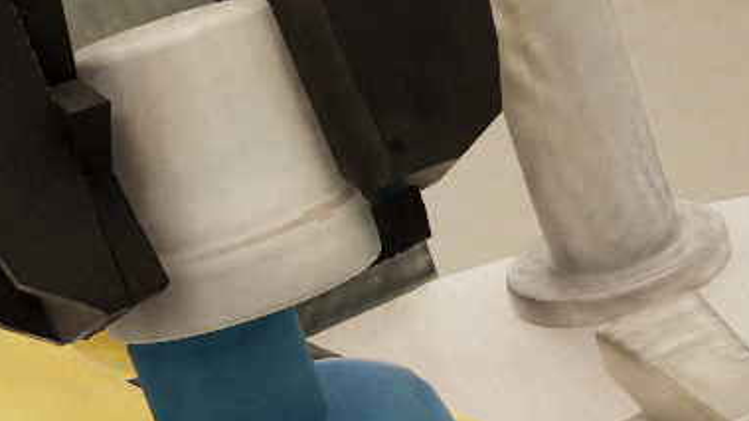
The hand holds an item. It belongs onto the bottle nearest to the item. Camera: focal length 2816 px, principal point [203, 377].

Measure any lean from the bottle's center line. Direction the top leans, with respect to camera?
Away from the camera.
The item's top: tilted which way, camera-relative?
Away from the camera.
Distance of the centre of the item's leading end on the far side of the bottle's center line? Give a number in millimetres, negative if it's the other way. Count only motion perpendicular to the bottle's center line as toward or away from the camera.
-8
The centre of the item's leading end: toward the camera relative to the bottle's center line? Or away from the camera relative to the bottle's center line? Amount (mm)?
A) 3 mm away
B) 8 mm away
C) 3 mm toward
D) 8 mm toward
D
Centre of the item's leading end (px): [245, 293]
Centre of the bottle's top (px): [205, 314]
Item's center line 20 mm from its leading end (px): [174, 73]
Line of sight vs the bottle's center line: 69°
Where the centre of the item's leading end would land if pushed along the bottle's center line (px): [258, 329]
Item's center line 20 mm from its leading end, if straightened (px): [171, 83]
